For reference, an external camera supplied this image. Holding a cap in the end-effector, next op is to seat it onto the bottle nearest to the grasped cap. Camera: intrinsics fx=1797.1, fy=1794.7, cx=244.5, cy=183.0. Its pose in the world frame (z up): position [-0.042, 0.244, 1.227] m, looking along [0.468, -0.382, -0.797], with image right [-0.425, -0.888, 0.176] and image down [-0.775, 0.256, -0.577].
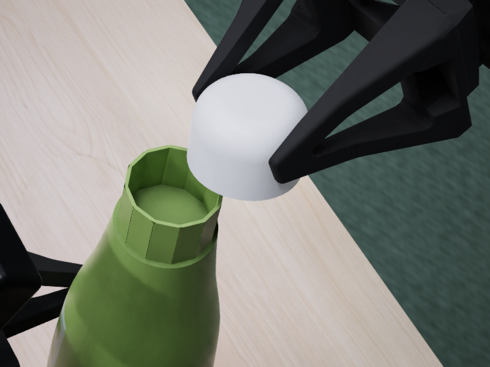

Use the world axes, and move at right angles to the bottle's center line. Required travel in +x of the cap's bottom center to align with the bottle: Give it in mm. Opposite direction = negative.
3
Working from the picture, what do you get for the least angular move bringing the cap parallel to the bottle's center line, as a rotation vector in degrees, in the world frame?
[-2, -12, 0]
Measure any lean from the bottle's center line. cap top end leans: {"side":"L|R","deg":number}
{"side":"L","deg":5}
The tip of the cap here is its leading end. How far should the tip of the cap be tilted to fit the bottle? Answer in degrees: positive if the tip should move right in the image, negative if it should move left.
-5°
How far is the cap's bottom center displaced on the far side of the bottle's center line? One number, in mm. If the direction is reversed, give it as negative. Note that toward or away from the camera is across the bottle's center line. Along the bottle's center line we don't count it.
13
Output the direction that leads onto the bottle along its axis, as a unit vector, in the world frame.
[0.00, 0.00, -1.00]
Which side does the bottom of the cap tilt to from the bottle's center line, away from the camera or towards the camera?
towards
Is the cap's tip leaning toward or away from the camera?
It's leaning toward the camera.
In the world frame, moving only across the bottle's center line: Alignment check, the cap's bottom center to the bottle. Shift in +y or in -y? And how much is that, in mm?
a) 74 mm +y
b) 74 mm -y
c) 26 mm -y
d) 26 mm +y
d
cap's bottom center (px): (244, 161)
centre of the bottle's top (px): (174, 185)
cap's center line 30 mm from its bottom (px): (254, 99)
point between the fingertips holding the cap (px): (234, 138)
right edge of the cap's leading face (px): (302, 172)
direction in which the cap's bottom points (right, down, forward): [-0.12, 0.74, 0.67]
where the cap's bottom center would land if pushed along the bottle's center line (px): (240, 174)
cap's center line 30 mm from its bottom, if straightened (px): (259, 111)
